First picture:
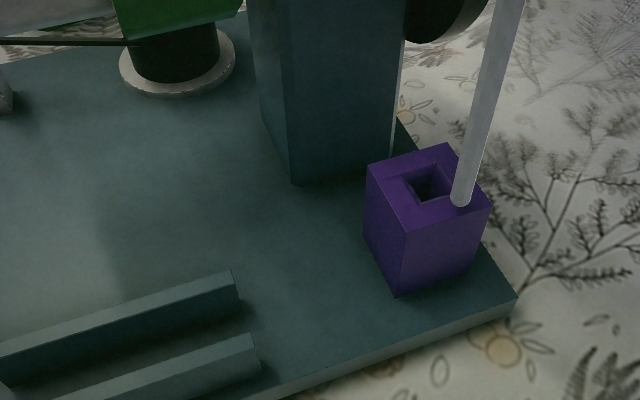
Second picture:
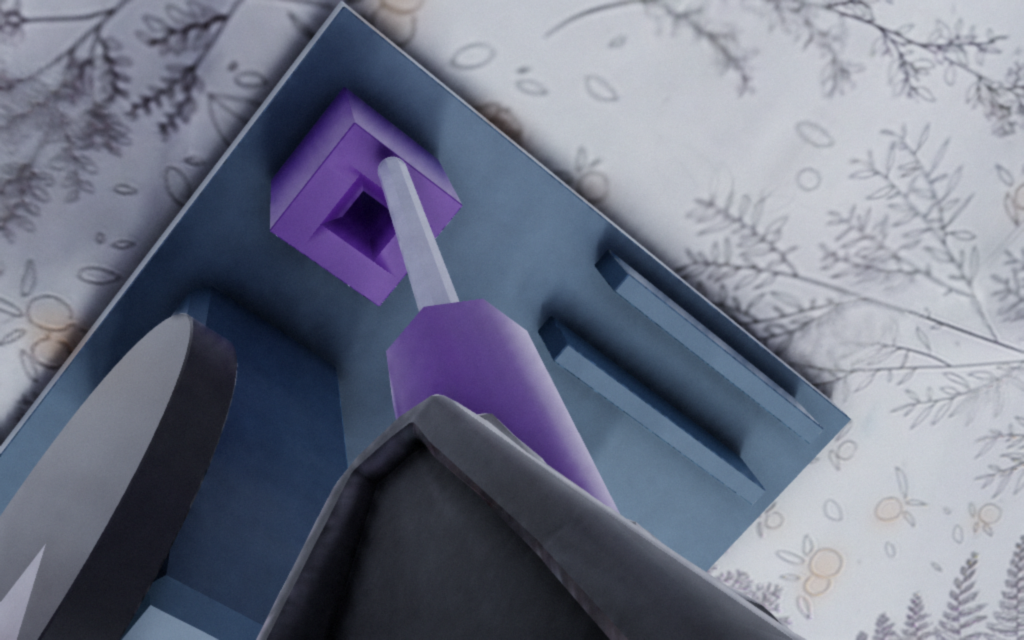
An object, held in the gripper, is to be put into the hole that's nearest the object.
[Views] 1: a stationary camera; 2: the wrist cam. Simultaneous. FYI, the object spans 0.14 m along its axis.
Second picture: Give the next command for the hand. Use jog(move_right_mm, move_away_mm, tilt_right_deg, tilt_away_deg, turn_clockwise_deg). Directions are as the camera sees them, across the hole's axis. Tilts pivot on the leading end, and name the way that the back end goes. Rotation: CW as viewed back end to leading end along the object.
jog(-6.9, 8.8, 0, -1, 0)

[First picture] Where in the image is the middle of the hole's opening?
[428, 184]

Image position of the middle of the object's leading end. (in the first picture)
[458, 203]

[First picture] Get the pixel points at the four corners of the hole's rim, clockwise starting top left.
[401, 175], [436, 164], [456, 192], [419, 204]

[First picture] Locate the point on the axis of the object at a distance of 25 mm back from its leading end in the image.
[476, 134]

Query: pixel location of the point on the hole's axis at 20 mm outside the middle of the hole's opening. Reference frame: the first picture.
[438, 132]

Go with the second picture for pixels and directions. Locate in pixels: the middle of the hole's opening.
[367, 217]

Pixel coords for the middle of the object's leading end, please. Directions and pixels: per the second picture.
[391, 167]

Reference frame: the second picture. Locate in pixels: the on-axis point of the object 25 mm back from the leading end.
[405, 208]

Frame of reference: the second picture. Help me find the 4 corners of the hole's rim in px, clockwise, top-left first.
[362, 177], [409, 212], [372, 257], [325, 223]

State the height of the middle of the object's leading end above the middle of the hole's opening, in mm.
3

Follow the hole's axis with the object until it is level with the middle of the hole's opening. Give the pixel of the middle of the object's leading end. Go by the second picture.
[389, 163]

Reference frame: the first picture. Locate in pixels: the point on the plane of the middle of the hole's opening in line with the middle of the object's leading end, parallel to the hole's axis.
[457, 209]
